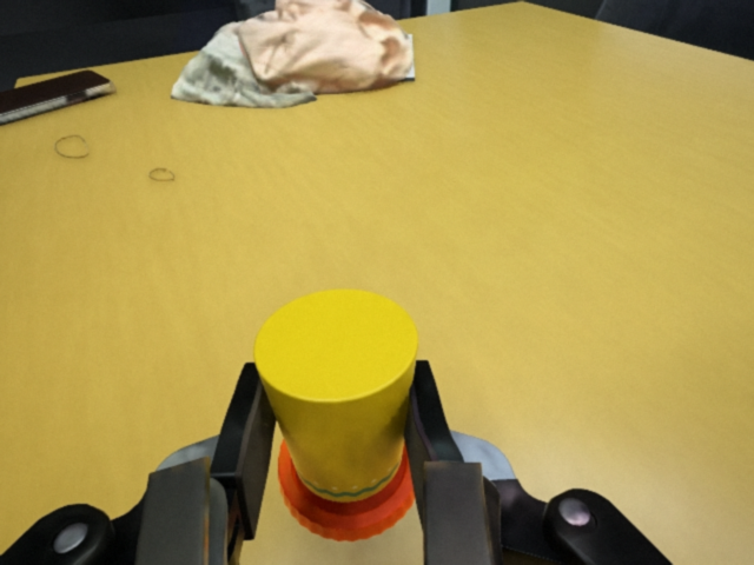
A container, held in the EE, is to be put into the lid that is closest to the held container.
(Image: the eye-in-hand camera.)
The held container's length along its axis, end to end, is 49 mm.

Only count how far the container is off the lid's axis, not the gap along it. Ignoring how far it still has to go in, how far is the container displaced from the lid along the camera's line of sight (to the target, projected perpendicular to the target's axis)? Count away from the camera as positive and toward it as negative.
-2.6 mm

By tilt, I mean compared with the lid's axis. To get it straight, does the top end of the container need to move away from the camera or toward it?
Toward

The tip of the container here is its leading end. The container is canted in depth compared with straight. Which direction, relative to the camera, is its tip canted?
Toward the camera

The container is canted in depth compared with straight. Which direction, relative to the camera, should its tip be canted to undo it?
Away from the camera

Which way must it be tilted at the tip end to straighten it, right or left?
right
